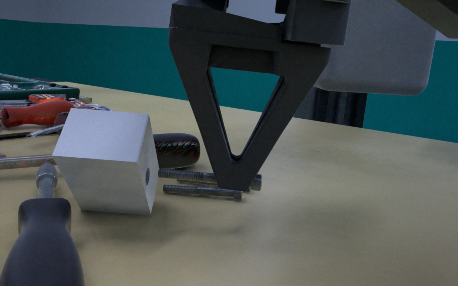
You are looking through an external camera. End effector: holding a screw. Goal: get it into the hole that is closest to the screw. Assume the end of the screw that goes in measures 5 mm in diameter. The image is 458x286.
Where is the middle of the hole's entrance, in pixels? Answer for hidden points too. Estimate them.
(147, 176)
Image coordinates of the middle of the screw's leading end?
(158, 172)
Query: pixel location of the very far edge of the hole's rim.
(149, 176)
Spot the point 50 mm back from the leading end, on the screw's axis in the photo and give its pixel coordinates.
(257, 182)
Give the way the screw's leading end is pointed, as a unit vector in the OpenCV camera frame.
[-1.00, -0.10, 0.01]
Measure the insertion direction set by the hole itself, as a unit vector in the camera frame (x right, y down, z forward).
[-1.00, -0.08, 0.02]
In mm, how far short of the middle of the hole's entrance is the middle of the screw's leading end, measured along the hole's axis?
6 mm
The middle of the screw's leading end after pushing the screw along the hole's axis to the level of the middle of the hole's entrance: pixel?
(147, 171)
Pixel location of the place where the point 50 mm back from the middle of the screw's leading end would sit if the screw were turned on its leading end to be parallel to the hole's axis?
(258, 180)
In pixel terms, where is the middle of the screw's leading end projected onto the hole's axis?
(159, 177)
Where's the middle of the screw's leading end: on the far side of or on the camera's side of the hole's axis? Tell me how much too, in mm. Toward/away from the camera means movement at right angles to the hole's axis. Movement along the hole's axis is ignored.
Unclear from this view: somewhere between 10 mm to the camera's side and 1 mm to the far side. A closer look or another angle would help.
